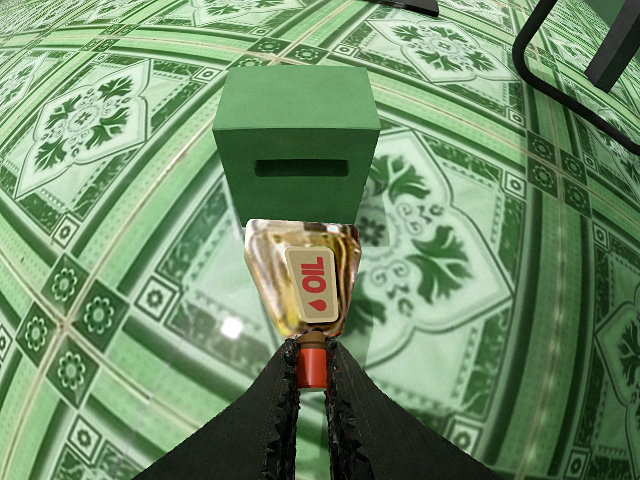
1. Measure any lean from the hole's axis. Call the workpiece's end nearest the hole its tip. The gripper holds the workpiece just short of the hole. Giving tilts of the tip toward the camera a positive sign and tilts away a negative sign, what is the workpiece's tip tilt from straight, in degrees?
-7°
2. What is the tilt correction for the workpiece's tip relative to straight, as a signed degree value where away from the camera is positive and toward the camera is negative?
-7°
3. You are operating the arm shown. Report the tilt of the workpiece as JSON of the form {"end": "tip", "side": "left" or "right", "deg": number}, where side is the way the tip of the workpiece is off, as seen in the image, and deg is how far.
{"end": "tip", "side": "left", "deg": 4}
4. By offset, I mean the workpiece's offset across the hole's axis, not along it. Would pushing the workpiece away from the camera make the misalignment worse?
No
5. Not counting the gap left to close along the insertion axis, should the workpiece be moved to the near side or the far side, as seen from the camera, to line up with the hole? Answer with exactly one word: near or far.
far
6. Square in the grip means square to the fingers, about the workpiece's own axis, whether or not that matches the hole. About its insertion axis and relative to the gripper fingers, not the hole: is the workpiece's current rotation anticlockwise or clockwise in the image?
clockwise
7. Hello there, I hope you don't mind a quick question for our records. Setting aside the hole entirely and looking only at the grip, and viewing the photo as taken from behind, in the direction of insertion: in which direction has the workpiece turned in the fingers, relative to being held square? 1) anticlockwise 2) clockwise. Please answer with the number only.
2
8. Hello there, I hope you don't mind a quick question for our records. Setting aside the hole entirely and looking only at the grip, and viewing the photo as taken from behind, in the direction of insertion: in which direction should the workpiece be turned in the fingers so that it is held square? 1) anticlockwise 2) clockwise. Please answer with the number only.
1
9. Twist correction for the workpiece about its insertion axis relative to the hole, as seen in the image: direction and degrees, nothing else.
counterclockwise 11°
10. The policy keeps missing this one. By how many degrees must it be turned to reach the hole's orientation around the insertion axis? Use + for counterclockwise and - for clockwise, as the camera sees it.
11°
